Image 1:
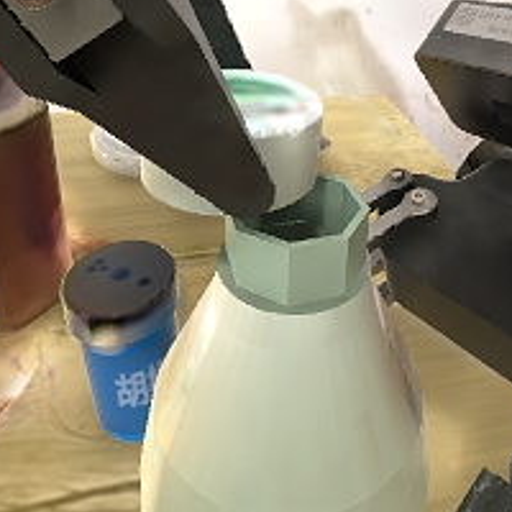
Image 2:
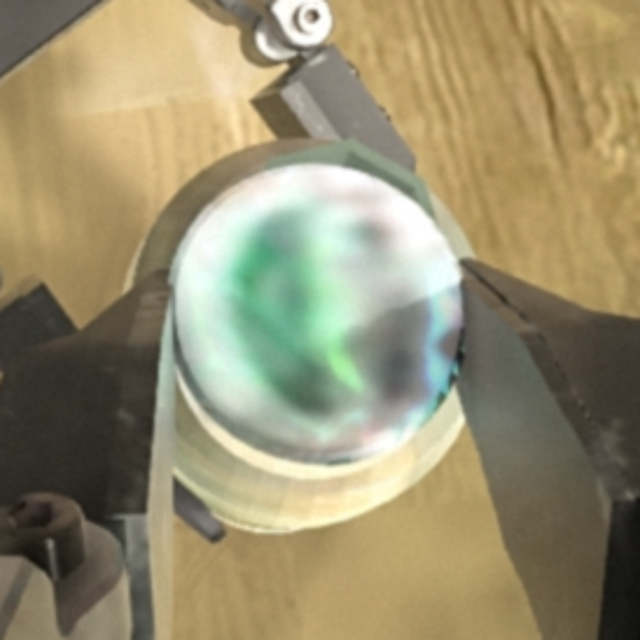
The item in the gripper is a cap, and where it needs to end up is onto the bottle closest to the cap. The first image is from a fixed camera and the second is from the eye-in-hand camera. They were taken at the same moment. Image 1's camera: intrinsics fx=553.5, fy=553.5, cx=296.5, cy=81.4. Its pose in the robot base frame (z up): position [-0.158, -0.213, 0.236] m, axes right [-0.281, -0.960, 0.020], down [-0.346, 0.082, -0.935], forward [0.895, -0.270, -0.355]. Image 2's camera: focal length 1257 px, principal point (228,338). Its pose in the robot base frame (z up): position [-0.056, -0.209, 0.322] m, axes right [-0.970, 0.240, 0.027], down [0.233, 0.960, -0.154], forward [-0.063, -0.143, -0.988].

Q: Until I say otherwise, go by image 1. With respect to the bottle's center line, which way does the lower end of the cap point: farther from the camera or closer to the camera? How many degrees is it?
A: Closer, 1°

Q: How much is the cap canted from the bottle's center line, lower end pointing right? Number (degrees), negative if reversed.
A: -3

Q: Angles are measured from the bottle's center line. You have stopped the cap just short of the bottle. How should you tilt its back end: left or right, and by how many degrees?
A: Left, 3°

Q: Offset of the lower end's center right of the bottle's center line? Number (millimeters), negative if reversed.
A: -11.6

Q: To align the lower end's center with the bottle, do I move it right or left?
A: Right

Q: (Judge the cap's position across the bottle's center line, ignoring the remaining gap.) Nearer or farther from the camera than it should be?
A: farther

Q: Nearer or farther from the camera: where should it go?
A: nearer
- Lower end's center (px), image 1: (230,171)
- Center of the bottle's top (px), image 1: (296,202)
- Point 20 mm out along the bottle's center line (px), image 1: (299,96)
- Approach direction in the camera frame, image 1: [-0.02, 0.93, 0.36]
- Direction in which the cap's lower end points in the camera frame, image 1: [-0.07, 0.94, 0.33]
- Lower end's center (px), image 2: (309,339)
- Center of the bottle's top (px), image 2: (338,244)
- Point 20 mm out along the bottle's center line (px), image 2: (361,197)
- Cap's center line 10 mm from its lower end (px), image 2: (315,319)
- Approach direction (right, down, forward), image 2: [-0.03, 0.15, 0.99]
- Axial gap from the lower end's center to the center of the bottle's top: 4.0 mm
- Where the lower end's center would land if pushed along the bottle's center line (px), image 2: (305,345)
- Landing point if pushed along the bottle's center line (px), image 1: (231,191)

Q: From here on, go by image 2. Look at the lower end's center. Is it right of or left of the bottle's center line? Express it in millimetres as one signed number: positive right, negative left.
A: -3.8

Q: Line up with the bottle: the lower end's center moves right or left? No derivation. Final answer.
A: Right
